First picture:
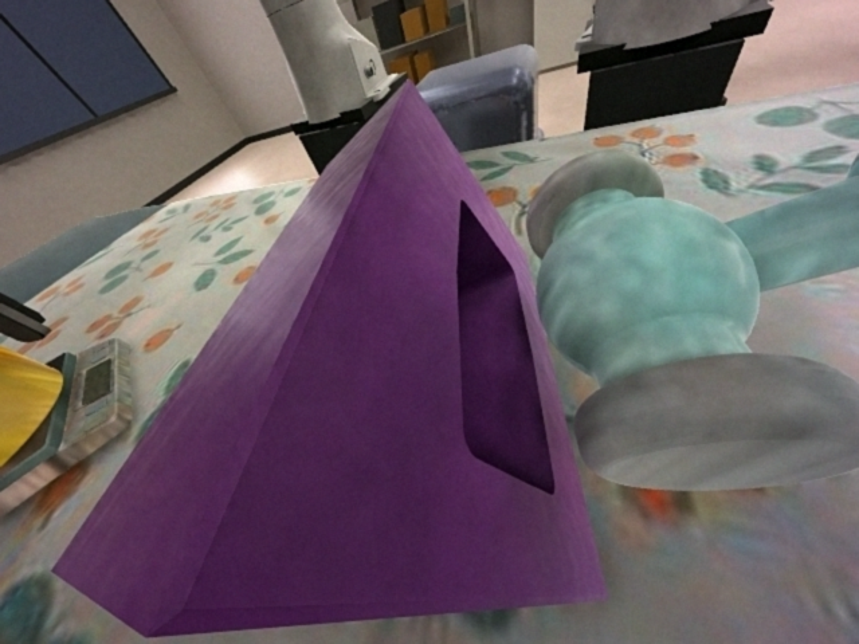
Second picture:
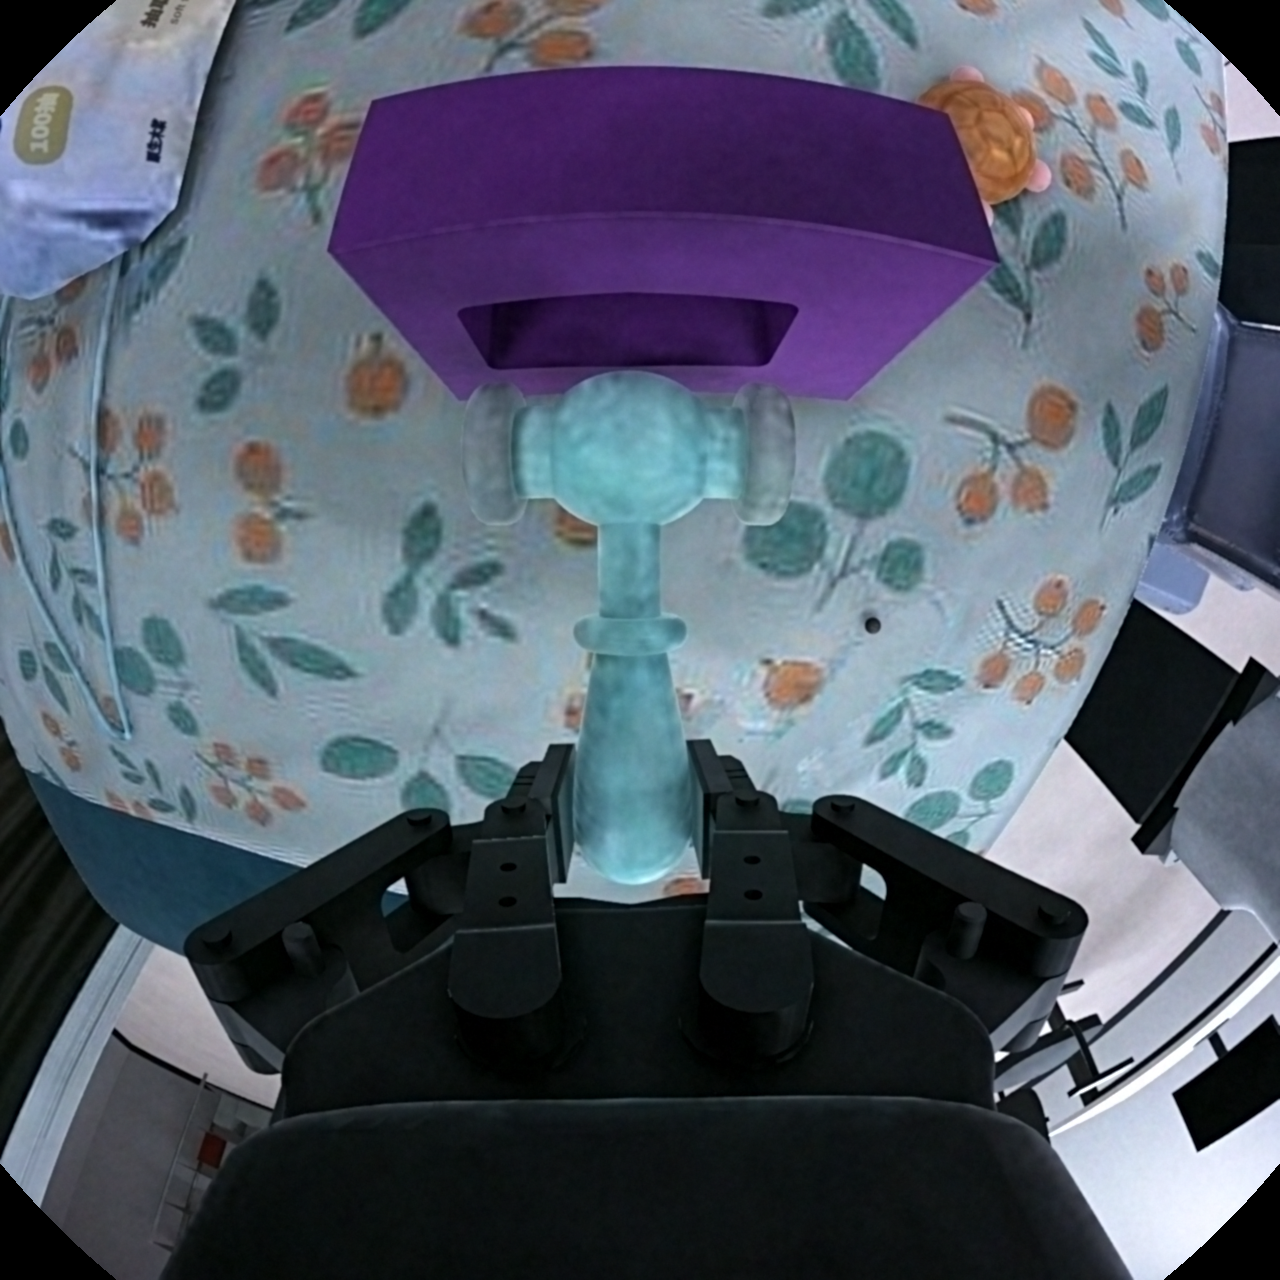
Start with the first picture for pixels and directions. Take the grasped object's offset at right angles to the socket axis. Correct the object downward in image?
No
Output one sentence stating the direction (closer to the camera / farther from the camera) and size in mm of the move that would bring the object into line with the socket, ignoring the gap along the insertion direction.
Move it 4.4 mm closer to the camera.
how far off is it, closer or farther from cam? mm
farther, 4.4 mm
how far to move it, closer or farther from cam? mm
closer, 4.4 mm
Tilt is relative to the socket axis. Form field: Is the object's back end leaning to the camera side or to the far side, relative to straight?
The back end leans 3.6° to the far side.
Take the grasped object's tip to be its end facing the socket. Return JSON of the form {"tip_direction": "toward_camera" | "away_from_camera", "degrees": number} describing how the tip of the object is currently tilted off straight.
{"tip_direction": "toward_camera", "degrees": 3.6}
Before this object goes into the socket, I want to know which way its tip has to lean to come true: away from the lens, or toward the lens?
Away from the lens
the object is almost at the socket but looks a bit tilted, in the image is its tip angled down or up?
its tip is angled up.
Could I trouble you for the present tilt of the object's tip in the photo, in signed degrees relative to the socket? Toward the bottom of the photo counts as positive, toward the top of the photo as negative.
-3.9°
